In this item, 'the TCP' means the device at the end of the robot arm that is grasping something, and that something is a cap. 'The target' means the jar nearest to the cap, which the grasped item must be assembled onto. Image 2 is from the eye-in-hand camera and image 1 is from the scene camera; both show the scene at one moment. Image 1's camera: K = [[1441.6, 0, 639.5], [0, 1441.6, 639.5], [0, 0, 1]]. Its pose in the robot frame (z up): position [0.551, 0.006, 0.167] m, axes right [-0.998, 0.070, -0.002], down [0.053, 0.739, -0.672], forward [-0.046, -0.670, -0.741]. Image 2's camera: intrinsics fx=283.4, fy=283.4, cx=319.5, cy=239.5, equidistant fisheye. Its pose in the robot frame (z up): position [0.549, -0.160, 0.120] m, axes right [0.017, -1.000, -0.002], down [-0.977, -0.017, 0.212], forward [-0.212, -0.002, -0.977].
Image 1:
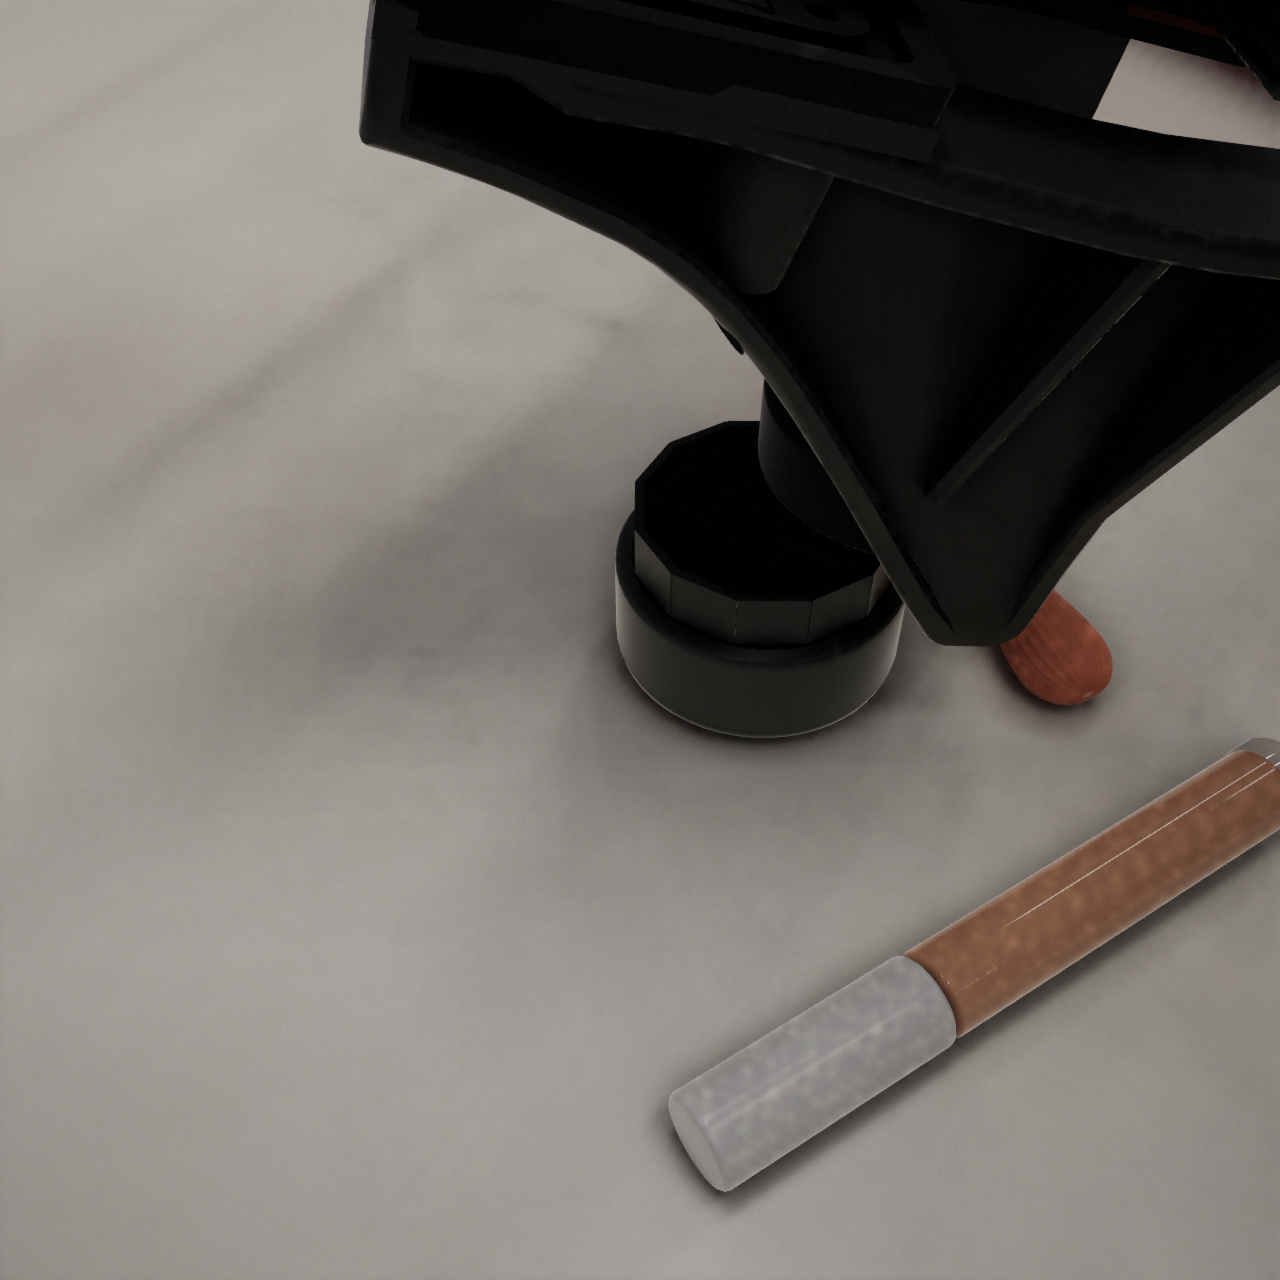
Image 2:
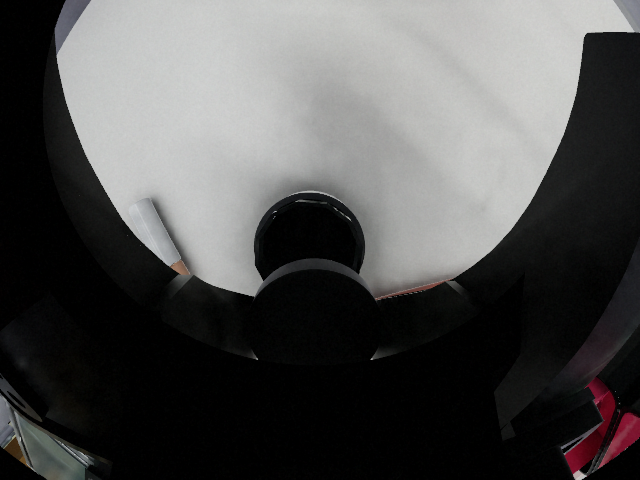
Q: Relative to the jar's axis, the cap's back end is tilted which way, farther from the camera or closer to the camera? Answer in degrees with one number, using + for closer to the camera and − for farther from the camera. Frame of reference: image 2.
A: -0.9

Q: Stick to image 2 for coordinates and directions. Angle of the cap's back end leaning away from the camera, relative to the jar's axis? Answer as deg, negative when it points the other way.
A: +0.9

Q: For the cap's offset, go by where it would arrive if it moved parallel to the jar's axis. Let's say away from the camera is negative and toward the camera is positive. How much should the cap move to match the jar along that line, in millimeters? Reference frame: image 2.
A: +22.1 mm

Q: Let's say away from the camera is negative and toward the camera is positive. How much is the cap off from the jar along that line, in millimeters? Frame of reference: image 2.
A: -22.1 mm

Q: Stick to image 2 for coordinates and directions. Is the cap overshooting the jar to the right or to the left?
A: right

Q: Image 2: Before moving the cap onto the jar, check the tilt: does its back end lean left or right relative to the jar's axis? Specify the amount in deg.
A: 1.6° right

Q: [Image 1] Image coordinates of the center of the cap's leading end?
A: (914, 458)

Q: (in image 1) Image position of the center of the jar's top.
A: (767, 505)

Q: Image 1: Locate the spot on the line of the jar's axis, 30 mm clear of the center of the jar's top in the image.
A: (781, 343)

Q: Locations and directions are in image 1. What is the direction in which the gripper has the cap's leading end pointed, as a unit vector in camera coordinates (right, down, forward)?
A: [-0.01, 0.69, 0.72]

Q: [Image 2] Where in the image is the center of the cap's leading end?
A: (314, 317)

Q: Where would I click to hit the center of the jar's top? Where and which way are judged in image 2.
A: (308, 256)

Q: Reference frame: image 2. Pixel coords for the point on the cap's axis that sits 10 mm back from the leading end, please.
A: (314, 330)

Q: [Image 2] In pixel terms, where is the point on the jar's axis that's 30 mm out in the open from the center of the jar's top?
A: (303, 286)

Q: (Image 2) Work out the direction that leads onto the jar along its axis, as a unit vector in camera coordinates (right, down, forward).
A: [0.00, -0.21, 0.98]

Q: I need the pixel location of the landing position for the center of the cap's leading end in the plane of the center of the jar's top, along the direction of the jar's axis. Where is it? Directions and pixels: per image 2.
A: (314, 310)

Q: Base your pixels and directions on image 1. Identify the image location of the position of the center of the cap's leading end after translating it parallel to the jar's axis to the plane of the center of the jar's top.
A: (908, 486)
